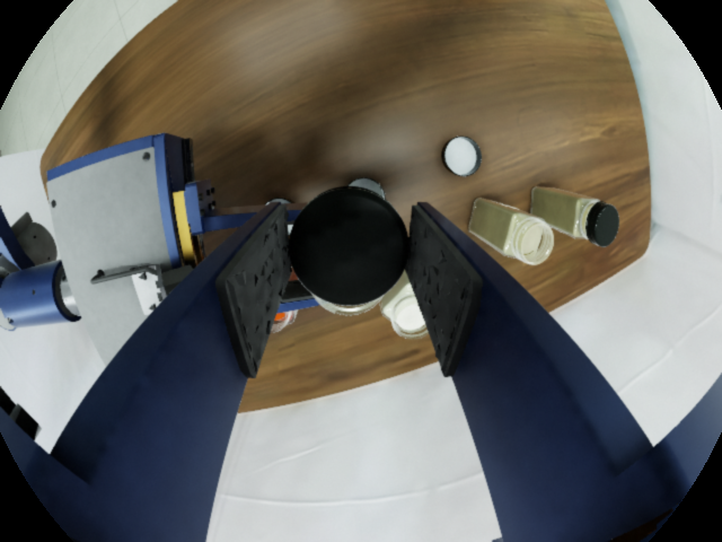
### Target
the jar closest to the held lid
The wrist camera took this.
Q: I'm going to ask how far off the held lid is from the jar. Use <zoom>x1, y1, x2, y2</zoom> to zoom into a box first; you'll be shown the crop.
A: <zoom>190, 70, 480, 360</zoom>
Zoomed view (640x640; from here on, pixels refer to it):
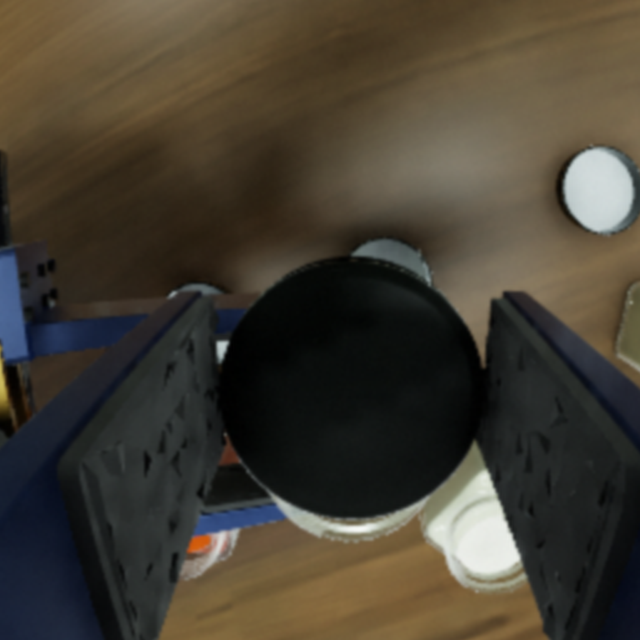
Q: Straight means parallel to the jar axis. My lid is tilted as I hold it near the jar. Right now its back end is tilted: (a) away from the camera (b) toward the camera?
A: b
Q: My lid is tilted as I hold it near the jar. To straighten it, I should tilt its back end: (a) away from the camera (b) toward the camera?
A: a
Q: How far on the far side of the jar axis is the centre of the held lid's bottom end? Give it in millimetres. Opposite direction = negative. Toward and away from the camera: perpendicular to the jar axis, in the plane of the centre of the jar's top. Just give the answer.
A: -24
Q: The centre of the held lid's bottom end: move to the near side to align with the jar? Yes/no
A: No
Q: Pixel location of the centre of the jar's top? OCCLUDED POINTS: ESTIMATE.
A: (349, 469)
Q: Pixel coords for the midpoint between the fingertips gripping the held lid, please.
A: (351, 372)
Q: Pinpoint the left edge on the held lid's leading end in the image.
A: (229, 375)
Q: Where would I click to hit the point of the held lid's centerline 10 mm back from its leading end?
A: (351, 394)
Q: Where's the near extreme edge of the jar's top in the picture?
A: (354, 385)
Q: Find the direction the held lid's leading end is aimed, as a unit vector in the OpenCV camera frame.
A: [-0.03, -0.30, 0.95]
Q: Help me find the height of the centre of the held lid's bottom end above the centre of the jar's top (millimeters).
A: 16 mm
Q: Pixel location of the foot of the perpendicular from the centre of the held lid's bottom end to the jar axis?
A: (348, 506)
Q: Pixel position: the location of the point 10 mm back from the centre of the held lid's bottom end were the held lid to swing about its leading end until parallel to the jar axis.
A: (351, 400)
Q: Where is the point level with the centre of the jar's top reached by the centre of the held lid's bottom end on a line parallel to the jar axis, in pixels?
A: (353, 357)
